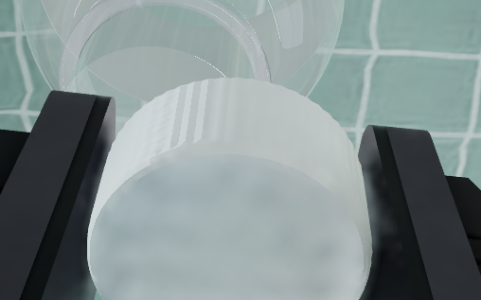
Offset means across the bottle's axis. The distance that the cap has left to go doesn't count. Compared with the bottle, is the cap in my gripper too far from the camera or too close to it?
It's too close to the camera.
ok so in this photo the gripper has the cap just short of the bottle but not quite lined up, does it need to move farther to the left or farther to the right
farther to the left
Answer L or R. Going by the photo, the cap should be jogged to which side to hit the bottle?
L
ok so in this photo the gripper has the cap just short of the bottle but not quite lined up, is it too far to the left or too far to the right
too far to the right
